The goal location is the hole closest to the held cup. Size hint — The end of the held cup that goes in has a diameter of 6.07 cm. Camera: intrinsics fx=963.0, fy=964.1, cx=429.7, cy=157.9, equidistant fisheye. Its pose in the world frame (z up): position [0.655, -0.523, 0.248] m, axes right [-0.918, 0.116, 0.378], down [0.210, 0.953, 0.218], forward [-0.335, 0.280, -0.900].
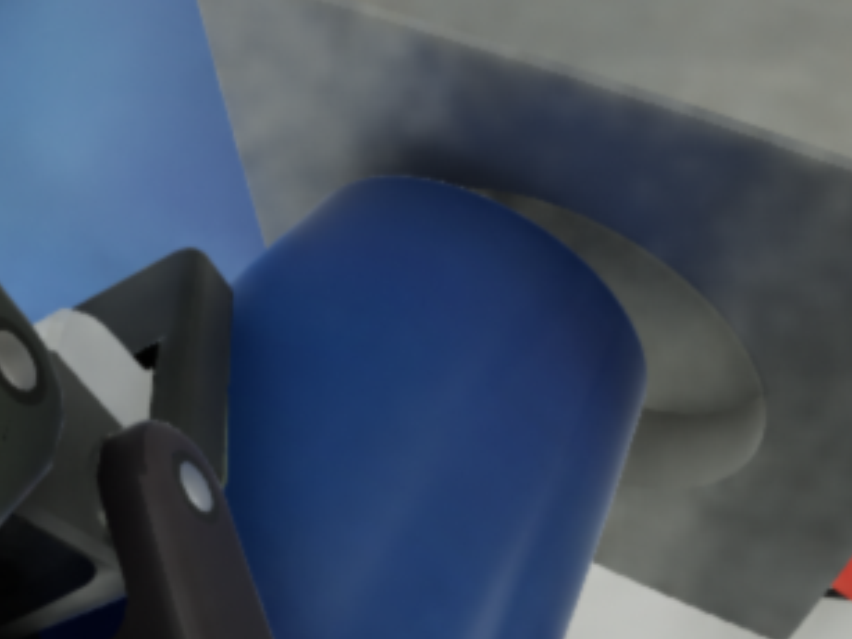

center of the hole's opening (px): (556, 357)
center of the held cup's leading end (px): (471, 318)
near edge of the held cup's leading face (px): (530, 211)
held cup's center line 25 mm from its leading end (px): (387, 446)
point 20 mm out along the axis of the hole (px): (491, 460)
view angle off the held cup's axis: 57°
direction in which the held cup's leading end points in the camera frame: [0.48, -0.61, 0.63]
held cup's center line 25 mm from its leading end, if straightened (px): (380, 445)
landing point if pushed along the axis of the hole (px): (479, 307)

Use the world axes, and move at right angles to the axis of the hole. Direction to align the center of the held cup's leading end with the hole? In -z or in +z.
+z

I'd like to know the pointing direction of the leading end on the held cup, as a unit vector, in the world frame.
[-0.78, -0.35, -0.52]

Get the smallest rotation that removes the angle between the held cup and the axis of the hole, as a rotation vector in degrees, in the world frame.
[-1, 3, 0]

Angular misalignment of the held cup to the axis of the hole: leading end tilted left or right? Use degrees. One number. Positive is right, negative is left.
-2

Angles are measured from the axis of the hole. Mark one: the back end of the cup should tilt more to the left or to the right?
left

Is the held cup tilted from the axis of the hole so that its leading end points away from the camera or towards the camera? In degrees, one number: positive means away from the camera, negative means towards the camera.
2

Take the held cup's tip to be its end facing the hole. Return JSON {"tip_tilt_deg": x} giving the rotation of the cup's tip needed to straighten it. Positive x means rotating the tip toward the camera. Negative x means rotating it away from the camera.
{"tip_tilt_deg": 2}

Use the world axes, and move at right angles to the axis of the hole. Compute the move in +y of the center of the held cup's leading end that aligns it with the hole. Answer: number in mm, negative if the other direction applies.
7.9
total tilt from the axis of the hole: 3°
